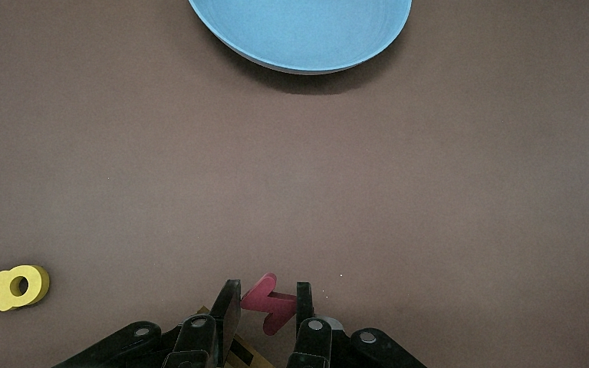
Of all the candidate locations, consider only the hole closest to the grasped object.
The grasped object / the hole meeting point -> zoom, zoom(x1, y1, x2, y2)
zoom(180, 238, 310, 368)
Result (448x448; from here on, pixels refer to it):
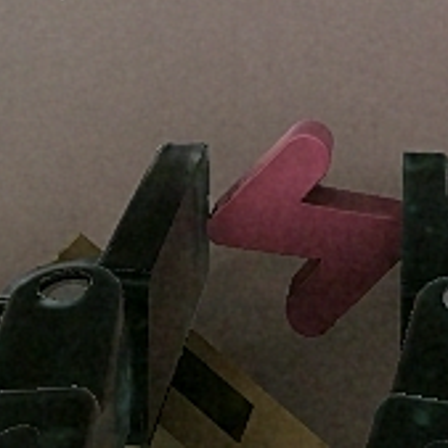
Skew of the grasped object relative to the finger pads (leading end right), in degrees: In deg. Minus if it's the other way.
-44
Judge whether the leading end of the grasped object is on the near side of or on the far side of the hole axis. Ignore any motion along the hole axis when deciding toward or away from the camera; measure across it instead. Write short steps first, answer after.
Leading end at [257, 277], hole at [180, 366]
Gap along the axis ≈ 13.7 mm
Pushed straight in, it lands at [200, 344]
Its miss has a component of 29.9 px to the far side
Scale that way ≈ 3.94 px/mm
Offset = 29.9 / 3.94 = 7.6 mm
=> far side
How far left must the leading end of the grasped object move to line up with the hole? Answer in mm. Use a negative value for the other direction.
+0.2
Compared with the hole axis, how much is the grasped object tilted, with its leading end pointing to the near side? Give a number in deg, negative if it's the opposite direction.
+5
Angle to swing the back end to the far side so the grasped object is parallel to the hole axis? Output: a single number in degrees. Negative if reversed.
-5
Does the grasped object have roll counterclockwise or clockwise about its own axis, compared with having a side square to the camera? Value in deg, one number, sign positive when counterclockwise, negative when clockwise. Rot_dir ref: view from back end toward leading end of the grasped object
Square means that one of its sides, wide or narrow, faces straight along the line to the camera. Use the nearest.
+12
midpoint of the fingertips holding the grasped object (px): [313, 220]
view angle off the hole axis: 58°
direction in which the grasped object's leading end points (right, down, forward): [-0.70, 0.71, 0.01]
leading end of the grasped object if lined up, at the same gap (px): [239, 296]
